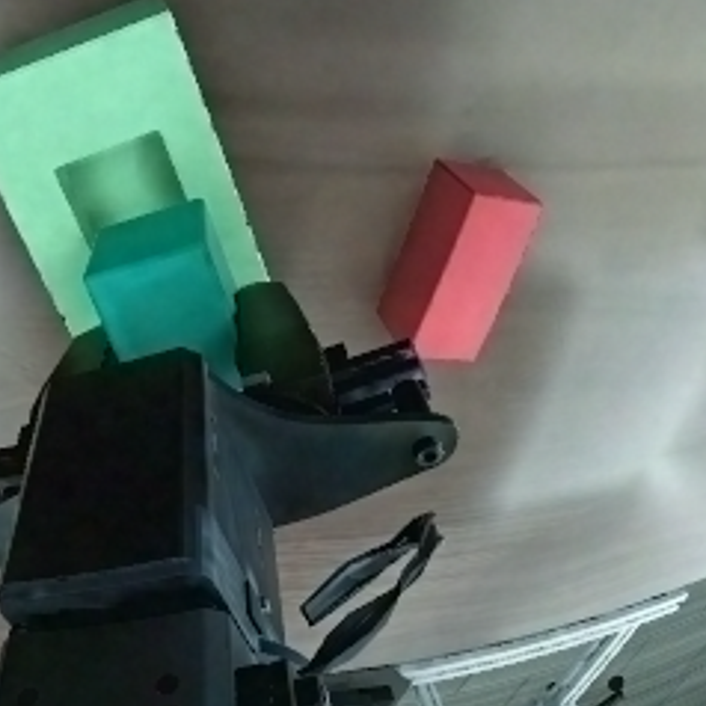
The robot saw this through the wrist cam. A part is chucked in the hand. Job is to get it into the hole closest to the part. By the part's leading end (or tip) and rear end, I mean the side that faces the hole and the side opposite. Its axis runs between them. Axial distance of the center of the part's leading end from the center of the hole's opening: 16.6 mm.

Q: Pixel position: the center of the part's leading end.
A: (187, 310)
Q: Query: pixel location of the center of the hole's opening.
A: (146, 244)
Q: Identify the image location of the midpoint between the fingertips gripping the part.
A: (187, 328)
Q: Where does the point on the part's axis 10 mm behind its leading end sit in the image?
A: (187, 329)
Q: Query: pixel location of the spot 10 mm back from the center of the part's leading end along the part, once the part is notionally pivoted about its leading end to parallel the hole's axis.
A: (193, 331)
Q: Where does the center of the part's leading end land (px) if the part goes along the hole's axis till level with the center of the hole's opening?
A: (179, 279)
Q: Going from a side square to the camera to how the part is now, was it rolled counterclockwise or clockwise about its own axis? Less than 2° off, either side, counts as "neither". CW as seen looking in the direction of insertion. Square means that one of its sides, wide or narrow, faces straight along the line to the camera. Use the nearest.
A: counterclockwise
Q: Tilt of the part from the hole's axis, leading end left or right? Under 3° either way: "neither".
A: right
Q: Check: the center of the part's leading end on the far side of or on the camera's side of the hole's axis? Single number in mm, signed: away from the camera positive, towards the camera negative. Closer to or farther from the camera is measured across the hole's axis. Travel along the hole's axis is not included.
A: +13.5
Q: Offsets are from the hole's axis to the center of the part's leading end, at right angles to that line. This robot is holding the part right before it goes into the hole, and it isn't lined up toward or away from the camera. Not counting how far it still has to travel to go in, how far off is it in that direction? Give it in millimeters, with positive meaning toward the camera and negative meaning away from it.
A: -13.5 mm
